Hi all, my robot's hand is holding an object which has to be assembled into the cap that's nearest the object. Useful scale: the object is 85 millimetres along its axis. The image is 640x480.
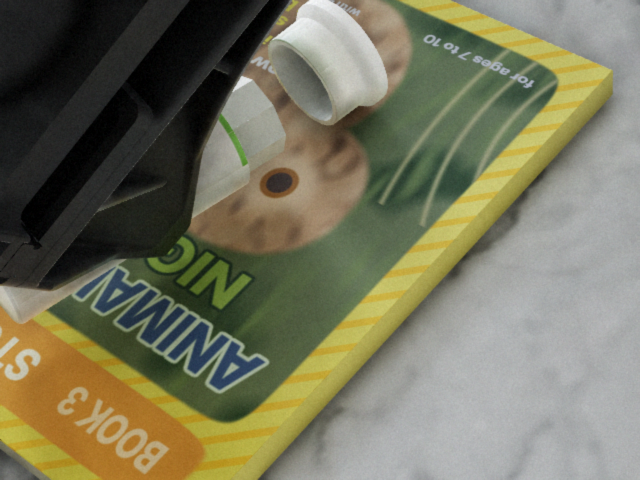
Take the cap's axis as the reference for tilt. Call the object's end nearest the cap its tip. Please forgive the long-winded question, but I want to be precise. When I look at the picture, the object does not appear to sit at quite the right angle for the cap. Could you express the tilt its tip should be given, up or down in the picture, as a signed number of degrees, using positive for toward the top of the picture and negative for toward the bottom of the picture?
+5.4°
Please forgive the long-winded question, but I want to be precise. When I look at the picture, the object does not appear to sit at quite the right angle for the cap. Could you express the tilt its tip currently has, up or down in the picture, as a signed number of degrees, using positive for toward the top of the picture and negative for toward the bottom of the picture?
-5.4°
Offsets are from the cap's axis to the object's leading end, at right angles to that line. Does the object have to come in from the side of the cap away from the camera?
No
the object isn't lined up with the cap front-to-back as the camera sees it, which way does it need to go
back, away from the camera
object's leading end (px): x=260, y=112
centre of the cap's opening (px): x=301, y=82
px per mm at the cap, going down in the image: 3.6
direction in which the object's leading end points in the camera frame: [0.79, -0.52, 0.32]
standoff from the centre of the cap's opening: 16 mm
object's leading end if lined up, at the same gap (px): x=256, y=116
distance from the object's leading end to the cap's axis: 5 mm
